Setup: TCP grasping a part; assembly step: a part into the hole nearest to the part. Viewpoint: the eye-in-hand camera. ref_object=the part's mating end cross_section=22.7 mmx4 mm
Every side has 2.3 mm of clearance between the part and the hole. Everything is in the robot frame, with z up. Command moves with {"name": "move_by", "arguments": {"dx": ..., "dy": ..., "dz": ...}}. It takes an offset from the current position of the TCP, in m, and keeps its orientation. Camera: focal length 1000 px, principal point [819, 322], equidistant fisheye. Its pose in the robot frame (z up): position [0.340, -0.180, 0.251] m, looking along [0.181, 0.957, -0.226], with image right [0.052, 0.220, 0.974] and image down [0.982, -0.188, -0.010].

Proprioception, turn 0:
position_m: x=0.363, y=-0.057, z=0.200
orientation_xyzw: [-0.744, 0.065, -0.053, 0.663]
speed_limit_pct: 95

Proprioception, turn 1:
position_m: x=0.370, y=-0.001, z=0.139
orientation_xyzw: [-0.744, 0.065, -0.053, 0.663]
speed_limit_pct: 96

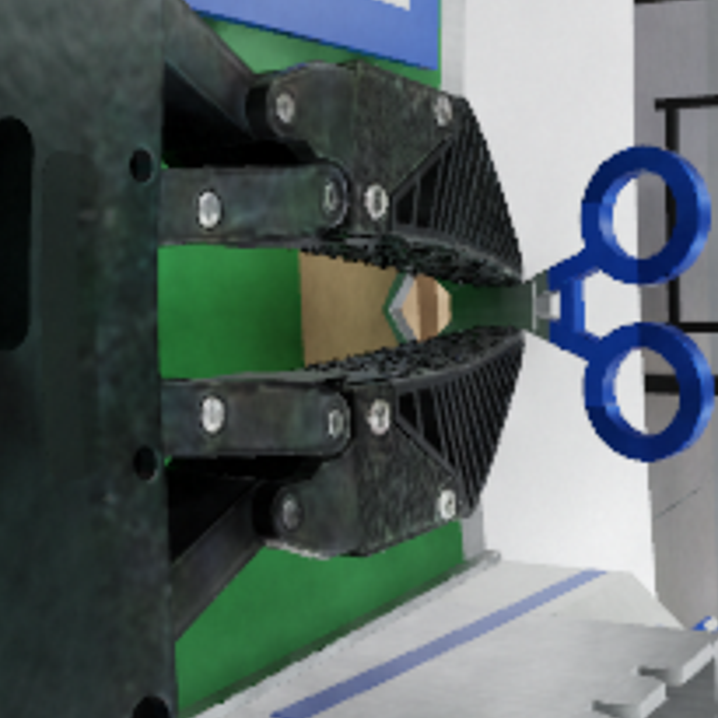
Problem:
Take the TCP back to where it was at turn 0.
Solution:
{"name": "move_by", "arguments": {"dx": -0.007, "dy": -0.056, "dz": 0.061}}
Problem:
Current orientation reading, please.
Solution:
[-0.744, 0.065, -0.053, 0.663]
